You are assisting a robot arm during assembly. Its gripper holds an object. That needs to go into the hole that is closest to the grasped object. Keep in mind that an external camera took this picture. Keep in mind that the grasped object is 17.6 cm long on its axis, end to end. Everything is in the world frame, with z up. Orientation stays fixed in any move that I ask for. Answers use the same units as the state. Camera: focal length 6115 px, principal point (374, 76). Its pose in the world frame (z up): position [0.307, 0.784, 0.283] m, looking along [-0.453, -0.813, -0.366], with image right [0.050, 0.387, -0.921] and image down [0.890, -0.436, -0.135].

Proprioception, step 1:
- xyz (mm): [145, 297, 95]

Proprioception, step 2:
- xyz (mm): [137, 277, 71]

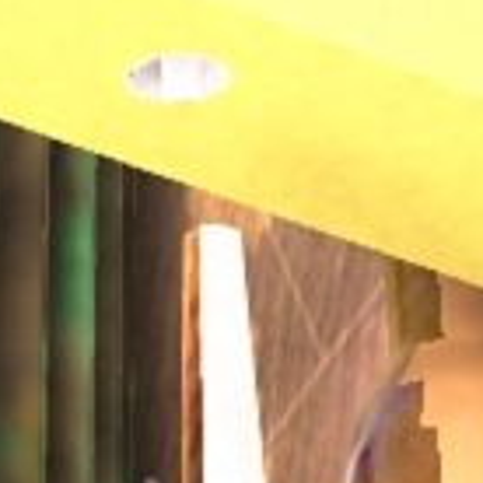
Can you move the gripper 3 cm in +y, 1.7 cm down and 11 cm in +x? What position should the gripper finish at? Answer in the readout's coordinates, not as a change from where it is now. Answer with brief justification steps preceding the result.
Now at [137, 277, 71]
Move by [110, 30, -17]
x: 137 + 110 = 247
y: 277 + 30 = 307
z: 71 - 17 = 54
Final answer: [247, 307, 54]

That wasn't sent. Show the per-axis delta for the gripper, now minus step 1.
[-8, -20, -24]

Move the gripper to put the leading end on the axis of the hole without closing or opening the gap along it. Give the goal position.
[137, 275, 73]
